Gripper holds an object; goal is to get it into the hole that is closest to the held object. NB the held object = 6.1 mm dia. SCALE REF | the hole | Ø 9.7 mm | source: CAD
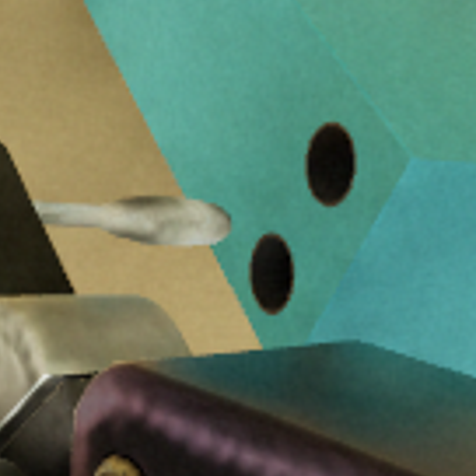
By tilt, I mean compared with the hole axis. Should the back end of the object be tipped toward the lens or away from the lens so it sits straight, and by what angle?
Away from the lens, 15.1°
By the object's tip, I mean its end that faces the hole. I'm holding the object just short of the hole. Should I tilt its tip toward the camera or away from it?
Toward the camera.
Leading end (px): [226, 224]
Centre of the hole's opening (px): [271, 273]
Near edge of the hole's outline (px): [292, 274]
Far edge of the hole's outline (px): [251, 272]
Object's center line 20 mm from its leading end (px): [113, 217]
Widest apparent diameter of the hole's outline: 74 px
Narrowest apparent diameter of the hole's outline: 41 px
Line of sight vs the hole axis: 56.2°
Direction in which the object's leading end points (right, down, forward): [0.72, 0.16, 0.68]
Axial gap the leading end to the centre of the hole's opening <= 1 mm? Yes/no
No
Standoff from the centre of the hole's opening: 6 mm
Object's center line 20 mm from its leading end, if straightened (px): [90, 220]
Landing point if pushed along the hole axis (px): [264, 225]
